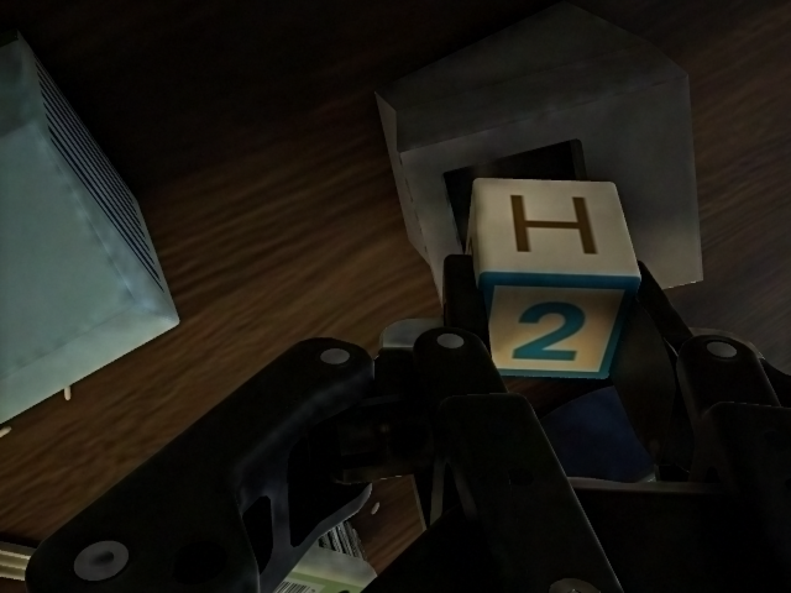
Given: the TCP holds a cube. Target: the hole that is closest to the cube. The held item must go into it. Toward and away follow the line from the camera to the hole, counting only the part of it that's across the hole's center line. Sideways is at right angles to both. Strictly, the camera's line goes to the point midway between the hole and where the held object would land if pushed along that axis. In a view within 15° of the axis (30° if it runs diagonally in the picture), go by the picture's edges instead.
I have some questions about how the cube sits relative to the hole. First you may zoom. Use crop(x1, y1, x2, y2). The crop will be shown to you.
crop(340, 80, 670, 410)
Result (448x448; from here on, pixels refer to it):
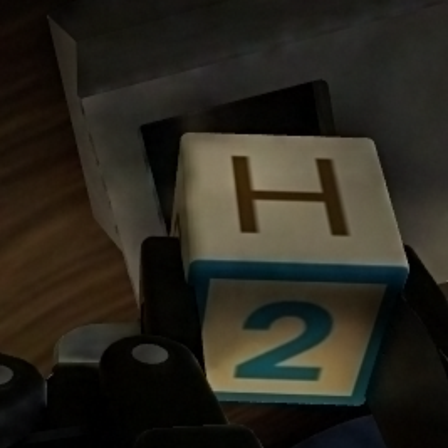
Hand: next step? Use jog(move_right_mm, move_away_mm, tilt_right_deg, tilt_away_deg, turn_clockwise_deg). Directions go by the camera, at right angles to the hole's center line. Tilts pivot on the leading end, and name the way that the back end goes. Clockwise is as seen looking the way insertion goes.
jog(-1.6, -0.1, 7, -12, -16)
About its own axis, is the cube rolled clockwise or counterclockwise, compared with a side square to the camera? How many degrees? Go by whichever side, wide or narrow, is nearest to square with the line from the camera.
clockwise, 14°
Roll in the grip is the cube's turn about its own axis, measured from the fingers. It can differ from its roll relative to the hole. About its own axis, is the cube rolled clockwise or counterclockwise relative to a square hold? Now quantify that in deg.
0°
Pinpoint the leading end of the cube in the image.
(263, 205)
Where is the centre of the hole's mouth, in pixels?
(247, 187)
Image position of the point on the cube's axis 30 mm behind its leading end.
(283, 338)
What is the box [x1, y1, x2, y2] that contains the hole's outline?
[135, 77, 352, 285]
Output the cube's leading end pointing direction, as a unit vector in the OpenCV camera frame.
[0.03, -0.71, 0.70]
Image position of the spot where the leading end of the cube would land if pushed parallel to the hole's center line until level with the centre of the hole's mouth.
(256, 184)
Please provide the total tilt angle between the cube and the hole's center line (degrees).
14°
